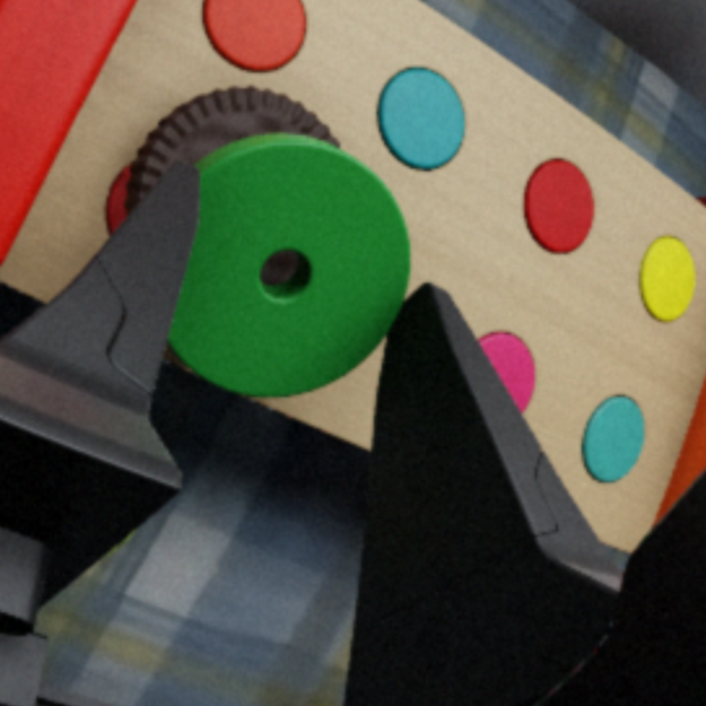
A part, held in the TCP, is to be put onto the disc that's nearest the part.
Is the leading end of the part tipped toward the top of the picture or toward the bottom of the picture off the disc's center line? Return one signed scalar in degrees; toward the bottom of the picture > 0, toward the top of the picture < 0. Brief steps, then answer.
Leading end at [273, 261]
10 mm back along its center line: [288, 280]
If it were straight, that would be at [298, 261]
The difference has a component of 18.1 px toward the bottom of the picture
At about 6.45 px/mm, that's 18.1 / 6.45 = 2.8 mm
Its back end leans asin(2.8 / 10) = 16° that way, so its leading end points toward the top of the picture
=> -16
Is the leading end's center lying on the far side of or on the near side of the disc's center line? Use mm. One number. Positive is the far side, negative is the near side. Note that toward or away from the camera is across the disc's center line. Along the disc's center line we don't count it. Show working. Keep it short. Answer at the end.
Leading end at [273, 261], disc at [253, 207]
Gap along the axis ≈ 16.0 mm
Pushed straight on, it lands at [240, 261]
Its miss has a component of 16.2 px to the near side
Scale that way ≈ 5.11 px/mm
Offset = 16.2 / 5.11 = 3.2 mm
=> -3.2
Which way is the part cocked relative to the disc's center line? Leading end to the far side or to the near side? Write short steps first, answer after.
Leading end at [273, 261]
10 mm back along its center line: [288, 280]
If it were straight, that would be at [298, 261]
The difference has a component of 9.1 px to the near side
At about 5.92 px/mm, that's 9.1 / 5.92 = 1.5 mm
Its back end leans asin(1.5 / 10) = 9° that way, so its leading end points to the far side
=> Far side
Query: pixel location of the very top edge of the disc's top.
[243, 87]
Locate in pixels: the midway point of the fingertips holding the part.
[290, 243]
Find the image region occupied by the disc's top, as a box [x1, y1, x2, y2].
[136, 89, 359, 326]
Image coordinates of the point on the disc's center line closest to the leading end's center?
[287, 201]
